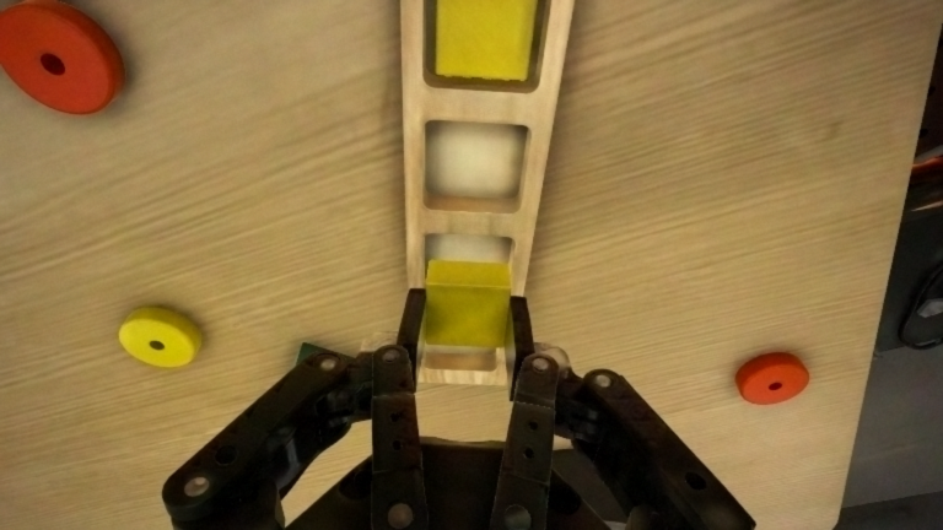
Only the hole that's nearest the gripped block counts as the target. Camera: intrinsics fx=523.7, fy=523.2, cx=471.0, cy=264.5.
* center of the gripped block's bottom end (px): (467, 291)
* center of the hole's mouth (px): (467, 270)
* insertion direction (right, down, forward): [-0.01, -0.64, 0.77]
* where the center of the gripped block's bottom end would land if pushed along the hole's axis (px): (467, 261)
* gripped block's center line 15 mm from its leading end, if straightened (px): (467, 318)
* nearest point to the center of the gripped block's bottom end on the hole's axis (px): (467, 300)
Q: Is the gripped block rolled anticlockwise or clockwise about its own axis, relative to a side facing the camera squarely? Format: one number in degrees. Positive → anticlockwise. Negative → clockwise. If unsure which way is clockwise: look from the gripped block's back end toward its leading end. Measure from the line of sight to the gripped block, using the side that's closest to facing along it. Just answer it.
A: -1
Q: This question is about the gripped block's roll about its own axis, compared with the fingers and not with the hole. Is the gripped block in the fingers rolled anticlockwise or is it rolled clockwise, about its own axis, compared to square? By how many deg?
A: anticlockwise, 1 degree
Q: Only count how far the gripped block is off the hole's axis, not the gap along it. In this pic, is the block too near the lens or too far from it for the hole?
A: Too near
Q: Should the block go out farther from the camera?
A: Yes
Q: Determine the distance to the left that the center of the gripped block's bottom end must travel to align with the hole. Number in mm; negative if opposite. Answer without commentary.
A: 0
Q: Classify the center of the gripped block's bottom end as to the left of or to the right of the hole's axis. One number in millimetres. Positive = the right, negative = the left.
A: 0
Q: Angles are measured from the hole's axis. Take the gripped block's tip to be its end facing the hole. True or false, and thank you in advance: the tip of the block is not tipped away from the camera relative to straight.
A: False
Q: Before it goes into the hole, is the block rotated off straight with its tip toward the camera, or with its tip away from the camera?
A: It's rotated with its tip away from the camera.
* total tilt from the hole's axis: 6 degrees
